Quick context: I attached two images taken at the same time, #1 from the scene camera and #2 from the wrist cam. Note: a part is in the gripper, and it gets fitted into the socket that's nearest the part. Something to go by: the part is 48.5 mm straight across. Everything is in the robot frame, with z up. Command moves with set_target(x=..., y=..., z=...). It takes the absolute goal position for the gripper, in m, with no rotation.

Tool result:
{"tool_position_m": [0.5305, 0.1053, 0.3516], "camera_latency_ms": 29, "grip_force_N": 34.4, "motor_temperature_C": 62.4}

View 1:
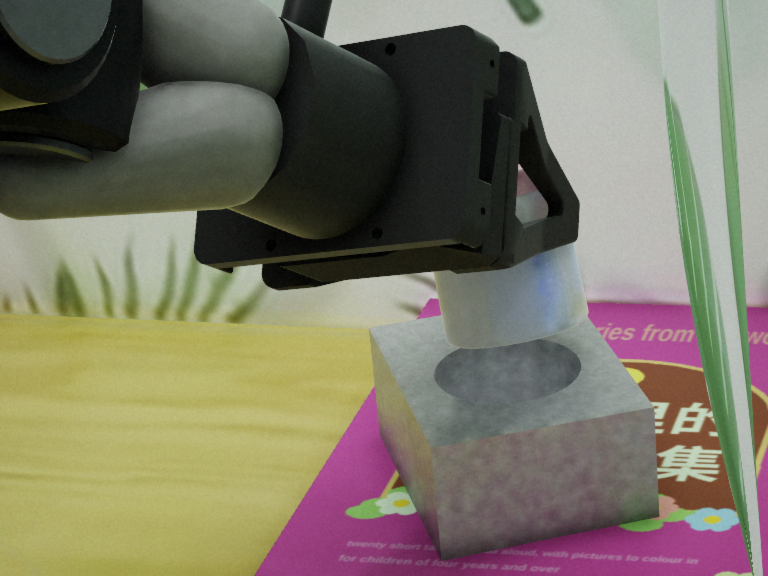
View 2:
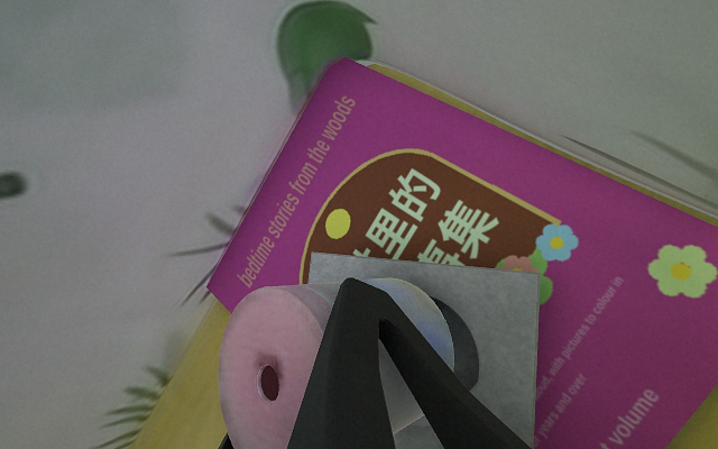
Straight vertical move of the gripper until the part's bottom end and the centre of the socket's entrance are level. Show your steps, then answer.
Now at [0.5305, 0.1053, 0.3516]
Move by [0.0000, 0.0000, -0.0117]
x: 0.5305 + 0.0000 = 0.5305
y: 0.1053 + 0.0000 = 0.1053
z: 0.3516 - 0.0117 = 0.3399
So: set_target(x=0.5305, y=0.1053, z=0.3399)
